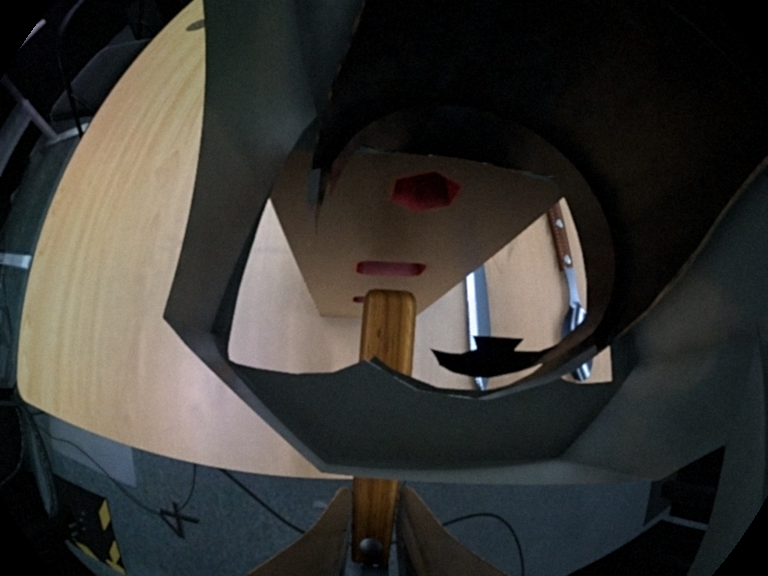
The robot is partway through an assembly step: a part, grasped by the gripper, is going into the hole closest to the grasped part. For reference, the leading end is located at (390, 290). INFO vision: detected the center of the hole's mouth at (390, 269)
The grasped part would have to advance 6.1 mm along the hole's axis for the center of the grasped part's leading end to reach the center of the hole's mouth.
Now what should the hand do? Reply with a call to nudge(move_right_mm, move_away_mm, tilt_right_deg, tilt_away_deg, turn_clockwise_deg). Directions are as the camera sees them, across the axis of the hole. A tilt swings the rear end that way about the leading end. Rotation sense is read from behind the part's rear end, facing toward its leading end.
nudge(0.0, -4.8, 4, 2, 7)
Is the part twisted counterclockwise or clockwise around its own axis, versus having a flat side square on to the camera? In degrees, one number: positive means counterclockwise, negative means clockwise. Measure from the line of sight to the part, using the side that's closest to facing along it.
0
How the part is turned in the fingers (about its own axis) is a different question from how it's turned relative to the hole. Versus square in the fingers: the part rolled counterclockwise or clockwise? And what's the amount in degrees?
counterclockwise, 2°
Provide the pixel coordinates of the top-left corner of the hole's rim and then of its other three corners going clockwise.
(357, 260), (429, 263), (419, 277), (355, 274)
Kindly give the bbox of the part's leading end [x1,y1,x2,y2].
[368, 286, 413, 294]
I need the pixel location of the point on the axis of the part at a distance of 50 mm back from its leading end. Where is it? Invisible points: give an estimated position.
(380, 437)
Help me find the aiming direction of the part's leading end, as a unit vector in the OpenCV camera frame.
[0.07, -0.95, 0.30]
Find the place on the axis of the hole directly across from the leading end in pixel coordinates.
(390, 286)
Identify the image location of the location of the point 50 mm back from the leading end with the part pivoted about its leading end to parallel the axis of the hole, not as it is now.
(390, 437)
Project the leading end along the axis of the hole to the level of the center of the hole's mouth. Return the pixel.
(390, 273)
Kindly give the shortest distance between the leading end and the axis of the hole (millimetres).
4.8 mm
